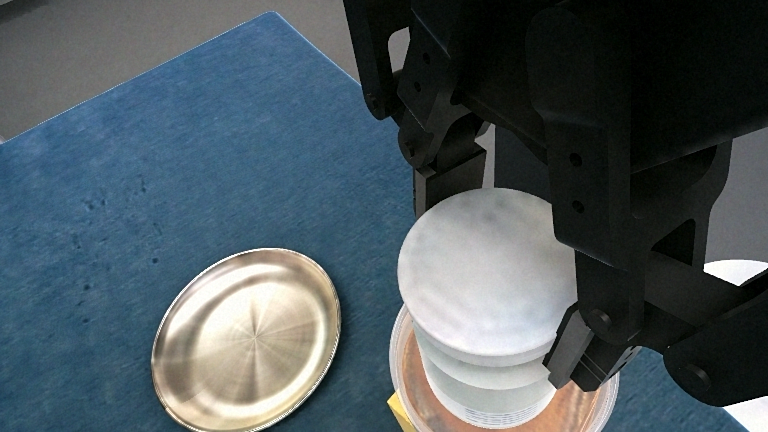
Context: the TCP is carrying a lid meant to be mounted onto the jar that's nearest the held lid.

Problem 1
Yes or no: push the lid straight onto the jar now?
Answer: No. Swing the lid's top 3 degrees right and 3 degrees to the far side, pivoting on its leading end. Shift the lid 5.7 mm to the near side. Then guide it straight on.
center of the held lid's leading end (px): (490, 278)
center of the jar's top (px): (491, 307)
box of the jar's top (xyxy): [411, 240, 577, 388]
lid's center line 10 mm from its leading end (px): (489, 261)
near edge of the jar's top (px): (490, 390)
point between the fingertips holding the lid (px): (504, 287)
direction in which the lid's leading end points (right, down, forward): [0.23, 0.56, 0.80]
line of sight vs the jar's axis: 26 degrees
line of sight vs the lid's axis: 27 degrees
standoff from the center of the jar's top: 7.2 mm
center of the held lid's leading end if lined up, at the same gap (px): (491, 296)
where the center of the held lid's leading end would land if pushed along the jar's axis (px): (490, 290)
